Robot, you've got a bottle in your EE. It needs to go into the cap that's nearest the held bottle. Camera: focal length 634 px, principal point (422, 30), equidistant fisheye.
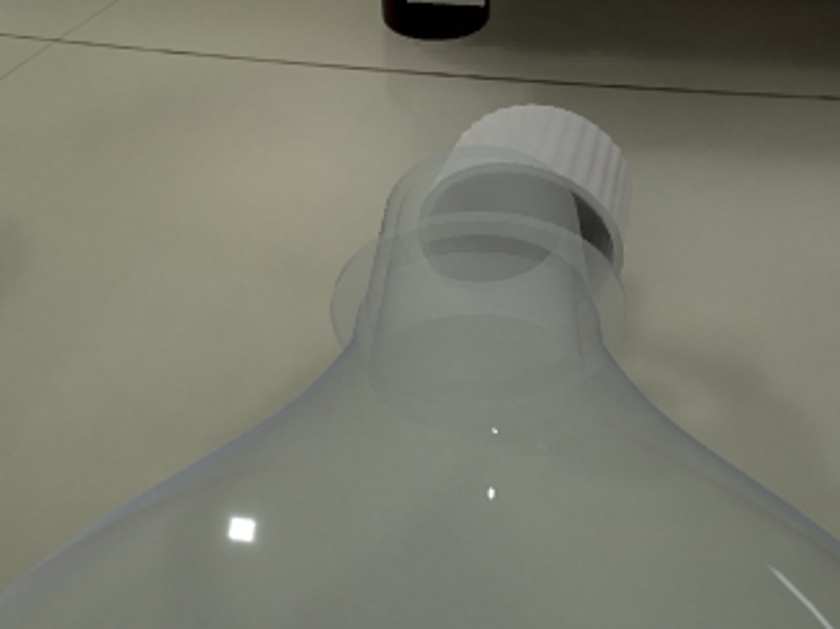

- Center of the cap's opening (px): (517, 249)
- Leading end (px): (480, 224)
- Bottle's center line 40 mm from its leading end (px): (469, 515)
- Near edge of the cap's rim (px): (547, 178)
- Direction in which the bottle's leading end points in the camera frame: [0.09, -0.40, 0.91]
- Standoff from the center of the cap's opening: 4.9 mm
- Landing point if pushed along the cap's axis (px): (490, 202)
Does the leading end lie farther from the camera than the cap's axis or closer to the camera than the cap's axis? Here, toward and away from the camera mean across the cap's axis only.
Closer
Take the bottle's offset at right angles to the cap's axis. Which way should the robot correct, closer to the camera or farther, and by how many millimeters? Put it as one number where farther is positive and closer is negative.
+6.6 mm
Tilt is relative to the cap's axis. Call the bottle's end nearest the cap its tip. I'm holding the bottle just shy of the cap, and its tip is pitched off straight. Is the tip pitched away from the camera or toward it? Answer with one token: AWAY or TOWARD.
AWAY
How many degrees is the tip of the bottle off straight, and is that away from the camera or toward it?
4°, away from the camera
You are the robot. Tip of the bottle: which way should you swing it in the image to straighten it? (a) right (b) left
a
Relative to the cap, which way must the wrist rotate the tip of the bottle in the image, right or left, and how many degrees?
Right, 15 degrees
